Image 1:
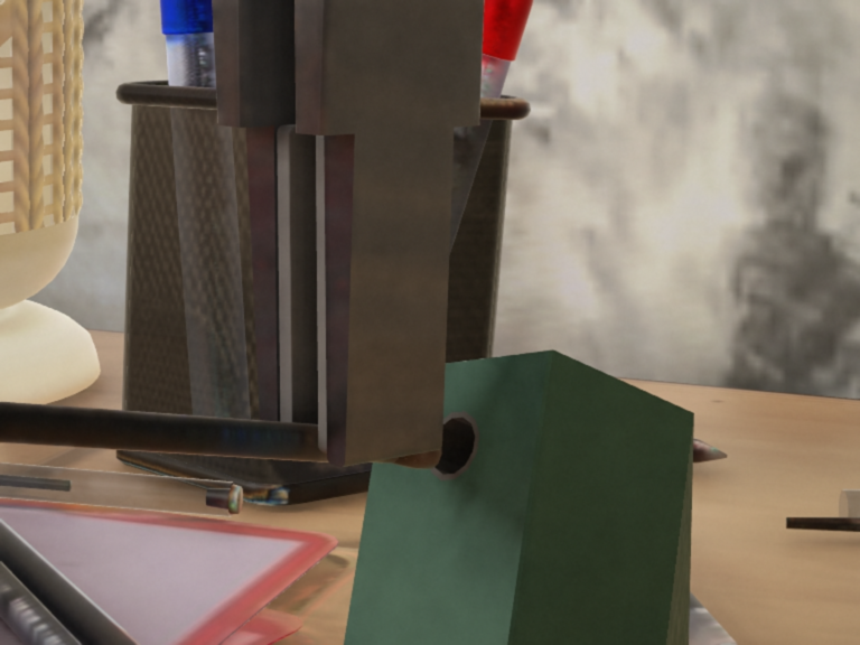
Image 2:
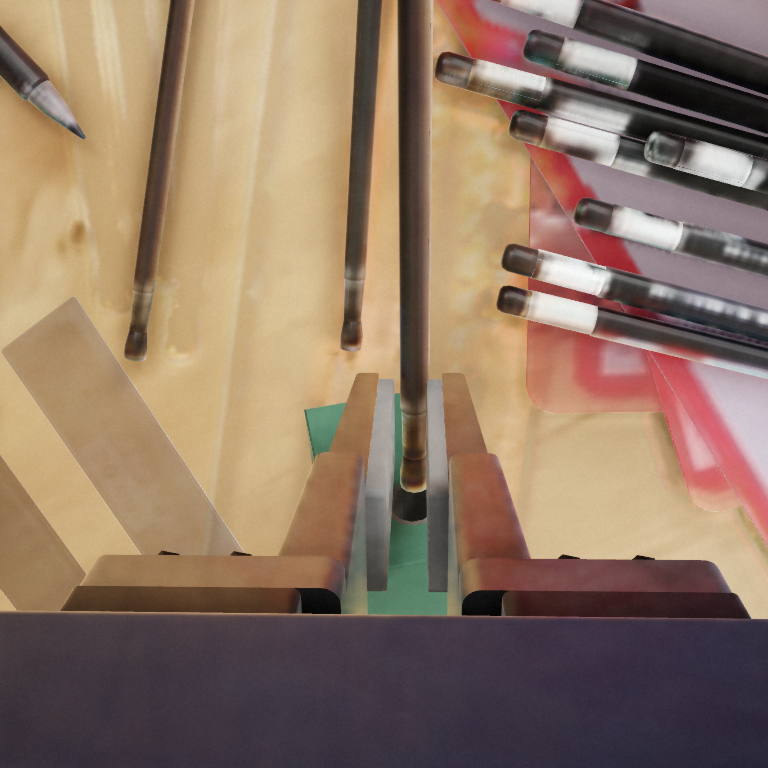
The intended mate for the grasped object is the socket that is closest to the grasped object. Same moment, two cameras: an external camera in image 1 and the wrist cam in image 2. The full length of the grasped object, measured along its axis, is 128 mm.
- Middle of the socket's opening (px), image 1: (453, 445)
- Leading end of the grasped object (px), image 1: (429, 450)
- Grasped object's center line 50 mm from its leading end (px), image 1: (166, 433)
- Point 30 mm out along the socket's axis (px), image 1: (315, 391)
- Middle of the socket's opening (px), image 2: (412, 503)
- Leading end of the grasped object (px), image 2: (414, 483)
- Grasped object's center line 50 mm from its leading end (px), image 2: (415, 262)
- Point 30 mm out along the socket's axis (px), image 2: (409, 403)
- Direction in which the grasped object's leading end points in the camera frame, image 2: [0.02, 0.85, 0.52]
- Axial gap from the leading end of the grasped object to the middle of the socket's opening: 4 mm
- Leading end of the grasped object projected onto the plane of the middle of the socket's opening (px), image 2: (414, 495)
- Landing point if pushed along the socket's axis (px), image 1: (447, 457)

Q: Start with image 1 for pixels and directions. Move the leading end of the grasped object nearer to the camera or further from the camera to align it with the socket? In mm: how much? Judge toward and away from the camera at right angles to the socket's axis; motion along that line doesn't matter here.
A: 0 mm

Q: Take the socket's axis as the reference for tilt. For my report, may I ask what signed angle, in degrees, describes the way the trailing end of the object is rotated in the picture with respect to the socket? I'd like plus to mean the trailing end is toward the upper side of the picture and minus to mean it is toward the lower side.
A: -13°

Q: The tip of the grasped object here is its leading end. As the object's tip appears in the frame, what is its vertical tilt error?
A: Tip tilted up

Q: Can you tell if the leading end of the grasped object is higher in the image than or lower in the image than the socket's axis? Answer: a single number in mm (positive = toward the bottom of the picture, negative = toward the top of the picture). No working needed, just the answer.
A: +2

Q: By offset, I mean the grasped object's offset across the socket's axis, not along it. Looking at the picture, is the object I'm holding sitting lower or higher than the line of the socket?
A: lower

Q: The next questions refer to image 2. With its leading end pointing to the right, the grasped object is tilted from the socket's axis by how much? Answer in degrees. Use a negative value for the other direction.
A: -1
